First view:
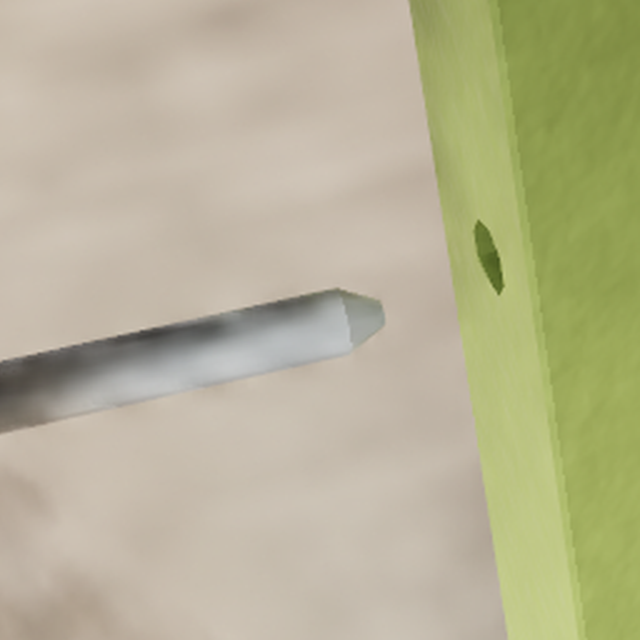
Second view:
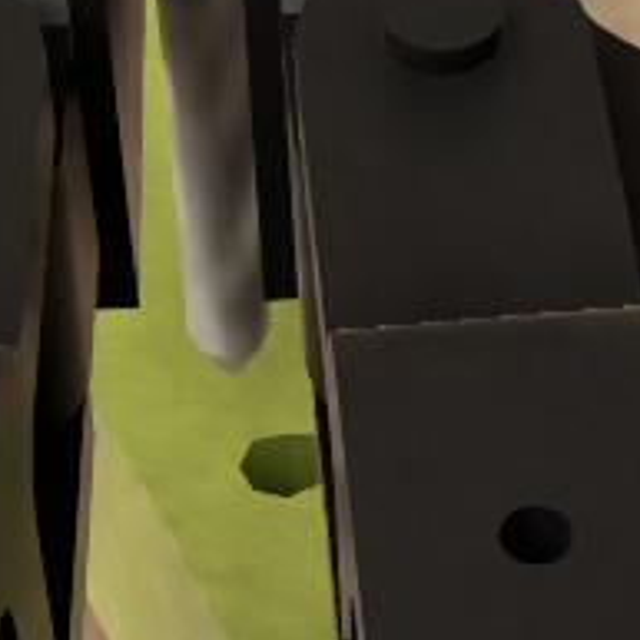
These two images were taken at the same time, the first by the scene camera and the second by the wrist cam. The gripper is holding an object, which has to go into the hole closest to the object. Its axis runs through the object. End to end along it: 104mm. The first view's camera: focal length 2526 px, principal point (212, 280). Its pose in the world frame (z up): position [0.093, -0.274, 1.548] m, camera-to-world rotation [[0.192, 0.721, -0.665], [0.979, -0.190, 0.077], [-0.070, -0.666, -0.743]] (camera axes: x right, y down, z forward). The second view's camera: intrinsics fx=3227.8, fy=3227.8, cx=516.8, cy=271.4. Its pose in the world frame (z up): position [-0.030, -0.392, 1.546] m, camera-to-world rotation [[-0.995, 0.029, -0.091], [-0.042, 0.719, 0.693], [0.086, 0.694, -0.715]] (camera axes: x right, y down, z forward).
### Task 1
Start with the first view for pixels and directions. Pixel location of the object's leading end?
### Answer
(382, 312)
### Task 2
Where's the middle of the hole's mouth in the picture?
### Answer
(488, 257)
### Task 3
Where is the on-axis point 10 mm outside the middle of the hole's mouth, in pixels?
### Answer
(366, 293)
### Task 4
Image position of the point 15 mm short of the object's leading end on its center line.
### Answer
(190, 355)
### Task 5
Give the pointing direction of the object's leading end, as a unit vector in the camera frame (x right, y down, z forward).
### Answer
[0.97, -0.21, 0.10]
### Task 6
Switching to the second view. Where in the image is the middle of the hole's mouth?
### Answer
(286, 462)
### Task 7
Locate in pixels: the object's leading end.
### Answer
(232, 363)
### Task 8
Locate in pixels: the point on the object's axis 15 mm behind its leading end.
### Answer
(218, 187)
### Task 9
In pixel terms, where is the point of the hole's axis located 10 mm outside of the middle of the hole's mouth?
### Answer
(265, 355)
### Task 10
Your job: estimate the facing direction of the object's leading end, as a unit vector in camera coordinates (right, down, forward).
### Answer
[-0.01, 0.72, 0.70]
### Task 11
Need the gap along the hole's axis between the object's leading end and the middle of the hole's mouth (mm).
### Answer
10
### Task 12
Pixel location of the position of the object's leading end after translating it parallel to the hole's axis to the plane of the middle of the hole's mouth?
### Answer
(253, 465)
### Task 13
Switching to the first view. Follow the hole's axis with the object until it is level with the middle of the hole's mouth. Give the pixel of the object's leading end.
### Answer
(499, 277)
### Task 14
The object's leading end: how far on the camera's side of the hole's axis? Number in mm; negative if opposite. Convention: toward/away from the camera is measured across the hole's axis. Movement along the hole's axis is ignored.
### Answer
1
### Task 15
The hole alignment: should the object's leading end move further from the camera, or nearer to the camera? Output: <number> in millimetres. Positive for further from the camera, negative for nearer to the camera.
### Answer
1
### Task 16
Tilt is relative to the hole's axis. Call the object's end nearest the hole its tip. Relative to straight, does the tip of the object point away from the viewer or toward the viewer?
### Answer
toward
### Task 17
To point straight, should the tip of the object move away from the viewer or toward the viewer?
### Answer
away
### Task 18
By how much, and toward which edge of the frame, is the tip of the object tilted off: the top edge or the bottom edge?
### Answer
4° toward the bottom edge
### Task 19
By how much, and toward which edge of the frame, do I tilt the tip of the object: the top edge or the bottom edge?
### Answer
4° toward the top edge
